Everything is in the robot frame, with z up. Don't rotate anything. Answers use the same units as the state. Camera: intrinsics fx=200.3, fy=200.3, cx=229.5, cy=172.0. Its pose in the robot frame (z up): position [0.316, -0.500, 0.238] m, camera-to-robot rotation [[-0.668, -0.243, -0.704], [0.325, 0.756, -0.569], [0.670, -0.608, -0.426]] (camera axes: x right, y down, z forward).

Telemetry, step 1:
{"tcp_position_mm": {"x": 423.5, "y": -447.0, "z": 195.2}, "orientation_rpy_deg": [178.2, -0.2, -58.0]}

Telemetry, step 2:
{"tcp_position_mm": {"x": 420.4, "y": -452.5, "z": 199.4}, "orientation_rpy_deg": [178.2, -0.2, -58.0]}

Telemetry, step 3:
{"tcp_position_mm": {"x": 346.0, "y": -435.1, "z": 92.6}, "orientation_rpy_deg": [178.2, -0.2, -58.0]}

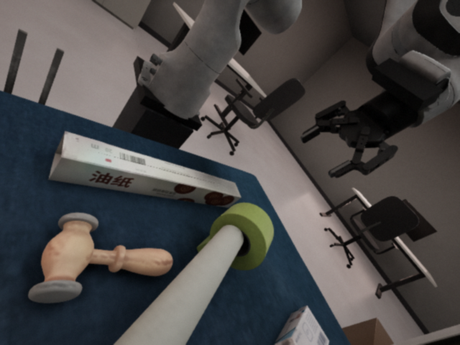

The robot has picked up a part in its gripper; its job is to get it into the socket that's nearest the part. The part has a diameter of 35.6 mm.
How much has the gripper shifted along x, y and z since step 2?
{"x": -74.4, "y": 17.4, "z": -106.8}
